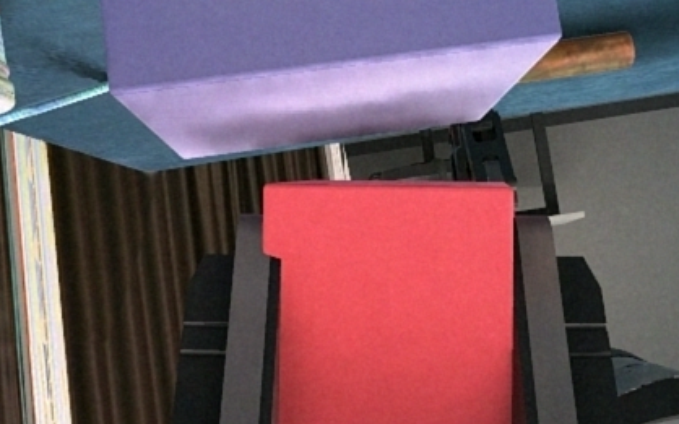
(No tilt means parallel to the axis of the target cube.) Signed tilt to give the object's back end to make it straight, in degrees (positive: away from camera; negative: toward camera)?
-7°
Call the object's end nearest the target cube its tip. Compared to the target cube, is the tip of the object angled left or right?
Right.
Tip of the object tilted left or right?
Right
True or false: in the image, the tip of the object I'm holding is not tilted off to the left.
True
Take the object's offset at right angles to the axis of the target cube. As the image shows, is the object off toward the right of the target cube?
Yes
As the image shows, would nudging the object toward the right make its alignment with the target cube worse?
Yes
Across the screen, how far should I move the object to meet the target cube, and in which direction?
7.6 mm to the left
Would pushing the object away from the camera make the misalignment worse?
Yes
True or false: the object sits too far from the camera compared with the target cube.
True
